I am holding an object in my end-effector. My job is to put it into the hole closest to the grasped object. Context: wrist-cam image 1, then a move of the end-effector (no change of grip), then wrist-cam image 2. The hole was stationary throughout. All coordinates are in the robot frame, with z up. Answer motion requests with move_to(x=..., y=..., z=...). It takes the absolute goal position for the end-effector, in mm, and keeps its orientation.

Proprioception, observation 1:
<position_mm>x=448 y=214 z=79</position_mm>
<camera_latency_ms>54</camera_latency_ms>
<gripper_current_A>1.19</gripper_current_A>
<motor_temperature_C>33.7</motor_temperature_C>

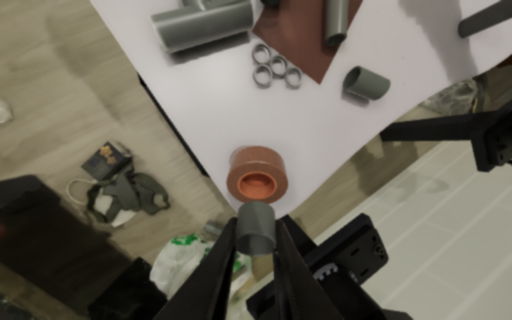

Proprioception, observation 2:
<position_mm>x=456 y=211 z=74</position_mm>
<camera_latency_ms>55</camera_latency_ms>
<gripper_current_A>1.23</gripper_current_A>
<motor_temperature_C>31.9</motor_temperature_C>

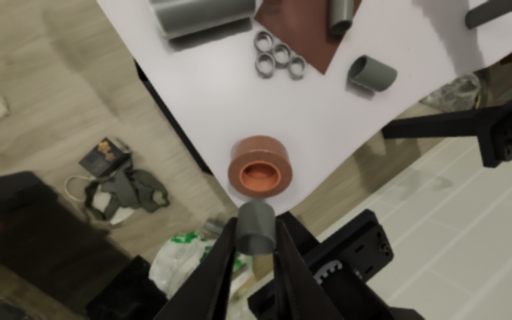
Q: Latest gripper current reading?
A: 1.23 A
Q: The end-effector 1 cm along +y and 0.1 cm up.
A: move_to(x=456, y=221, z=75)
